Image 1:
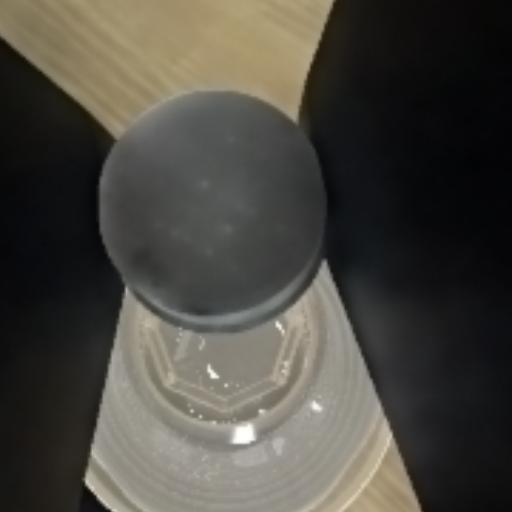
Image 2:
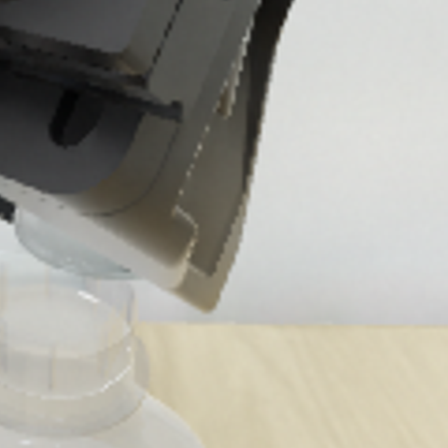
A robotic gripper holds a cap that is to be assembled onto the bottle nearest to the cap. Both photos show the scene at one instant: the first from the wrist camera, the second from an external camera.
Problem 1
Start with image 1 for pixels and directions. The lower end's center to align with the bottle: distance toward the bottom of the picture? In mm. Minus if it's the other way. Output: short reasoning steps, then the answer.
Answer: Lower end at (218, 216), bottle at (223, 320)
Gap along the axis ≈ 6.5 mm
Pushed straight on, it lands at (218, 227)
Its miss has a component of 92.9 px toward the top of the picture
Scale that way ≈ 7.6 px/mm
Offset = 92.9 / 7.6 = 12.2 mm
So: 12.2
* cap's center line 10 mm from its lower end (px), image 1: (211, 196)
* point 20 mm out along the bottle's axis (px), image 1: (222, 304)
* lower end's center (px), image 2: (107, 226)
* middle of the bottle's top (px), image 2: (52, 295)
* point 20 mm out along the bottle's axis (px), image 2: (59, 179)
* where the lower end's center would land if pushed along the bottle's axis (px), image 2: (104, 261)

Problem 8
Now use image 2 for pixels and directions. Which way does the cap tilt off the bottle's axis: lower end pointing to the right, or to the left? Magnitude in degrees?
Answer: right, 3 deg

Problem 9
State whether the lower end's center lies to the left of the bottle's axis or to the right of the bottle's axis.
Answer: right
